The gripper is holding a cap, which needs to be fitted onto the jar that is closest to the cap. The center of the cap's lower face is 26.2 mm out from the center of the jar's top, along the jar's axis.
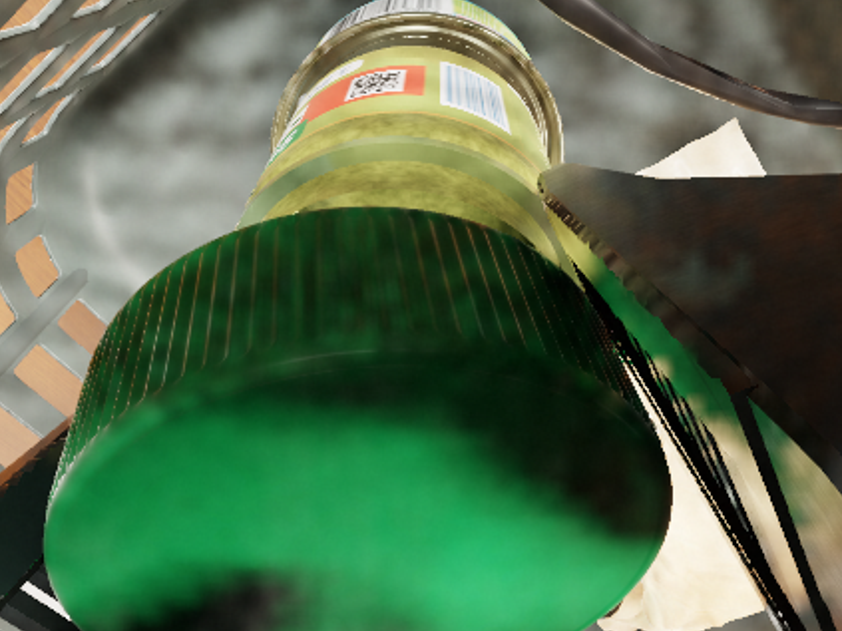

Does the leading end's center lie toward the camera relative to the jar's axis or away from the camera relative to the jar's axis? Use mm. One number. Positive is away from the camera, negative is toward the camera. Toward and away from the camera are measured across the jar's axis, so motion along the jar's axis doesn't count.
-8.5
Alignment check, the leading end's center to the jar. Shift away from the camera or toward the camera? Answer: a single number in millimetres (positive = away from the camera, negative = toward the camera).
8.5
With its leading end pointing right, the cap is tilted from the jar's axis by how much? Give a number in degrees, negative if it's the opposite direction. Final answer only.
-10
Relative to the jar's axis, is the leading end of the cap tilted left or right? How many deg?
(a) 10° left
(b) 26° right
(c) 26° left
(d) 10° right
a
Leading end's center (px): (354, 420)
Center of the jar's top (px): (394, 347)
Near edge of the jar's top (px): (414, 188)
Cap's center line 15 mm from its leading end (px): (364, 527)
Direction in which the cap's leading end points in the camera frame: [-0.09, -0.58, 0.81]
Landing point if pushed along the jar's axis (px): (371, 302)
